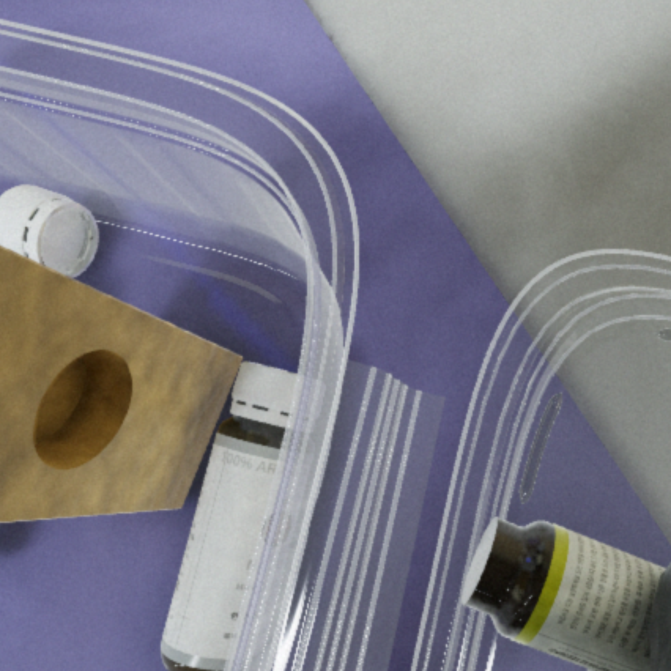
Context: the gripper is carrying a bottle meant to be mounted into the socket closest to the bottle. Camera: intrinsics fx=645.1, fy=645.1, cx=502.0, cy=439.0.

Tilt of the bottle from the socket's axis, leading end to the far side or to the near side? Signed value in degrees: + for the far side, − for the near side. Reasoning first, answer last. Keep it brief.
Leading end at x=479, y=560
30 mm back along its center line: x=615, y=612
If it were straight, that would be at x=622, y=615
The difference has a component of 5.2 px to the far side
At about 1.08 px/mm, that's 5.2 / 1.08 = 4.8 mm
Its rear end leans asin(4.8 / 30) = 9° that way, so its leading end points to the near side
Final answer: -9
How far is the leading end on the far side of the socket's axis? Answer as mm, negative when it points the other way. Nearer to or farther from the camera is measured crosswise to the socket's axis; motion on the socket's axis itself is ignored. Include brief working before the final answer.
Leading end at x=479, y=560, socket at x=87, y=409
Gap along the axis ≈ 82.3 mm
Pushed straight in, it lands at x=102, y=413
Its miss has a component of 15.8 px to the far side
Scale that way ≈ 3.19 px/mm
Offset = 15.8 / 3.19 = 5.0 mm
Final answer: 5.0
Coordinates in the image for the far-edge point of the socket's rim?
x=122, y=423
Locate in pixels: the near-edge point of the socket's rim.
x=44, y=393
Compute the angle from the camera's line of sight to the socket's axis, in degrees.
56 degrees
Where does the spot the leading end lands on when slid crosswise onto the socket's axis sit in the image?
x=478, y=561
